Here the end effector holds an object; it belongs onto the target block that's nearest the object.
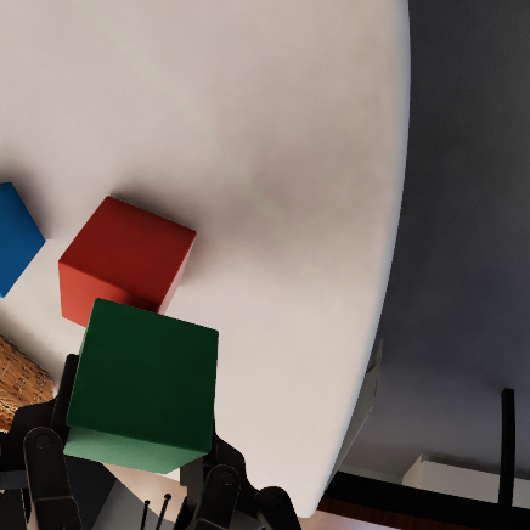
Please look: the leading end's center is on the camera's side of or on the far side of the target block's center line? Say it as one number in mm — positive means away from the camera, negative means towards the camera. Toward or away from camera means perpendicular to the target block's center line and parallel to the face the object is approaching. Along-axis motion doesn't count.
-16
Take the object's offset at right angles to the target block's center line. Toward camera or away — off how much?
16 mm toward the camera.
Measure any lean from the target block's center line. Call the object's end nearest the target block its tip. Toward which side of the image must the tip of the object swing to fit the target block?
Right
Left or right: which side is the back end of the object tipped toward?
Right
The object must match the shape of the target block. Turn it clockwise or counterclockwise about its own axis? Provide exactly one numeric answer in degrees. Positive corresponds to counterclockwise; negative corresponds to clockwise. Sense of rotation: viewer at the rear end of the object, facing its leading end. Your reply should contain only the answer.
7
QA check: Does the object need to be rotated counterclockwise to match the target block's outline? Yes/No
Yes
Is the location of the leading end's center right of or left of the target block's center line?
right
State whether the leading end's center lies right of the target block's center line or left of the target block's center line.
right
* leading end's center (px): (143, 341)
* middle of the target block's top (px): (103, 312)
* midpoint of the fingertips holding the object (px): (136, 378)
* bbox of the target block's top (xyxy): [56, 260, 160, 356]
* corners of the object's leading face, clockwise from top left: (95, 295), (220, 329), (178, 376), (78, 351)
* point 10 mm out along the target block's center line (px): (94, 328)
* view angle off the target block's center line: 61 degrees
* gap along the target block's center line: 12 mm
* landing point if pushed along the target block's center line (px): (153, 320)
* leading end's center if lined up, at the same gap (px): (92, 331)
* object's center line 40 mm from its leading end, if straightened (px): (101, 422)
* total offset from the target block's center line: 27 mm
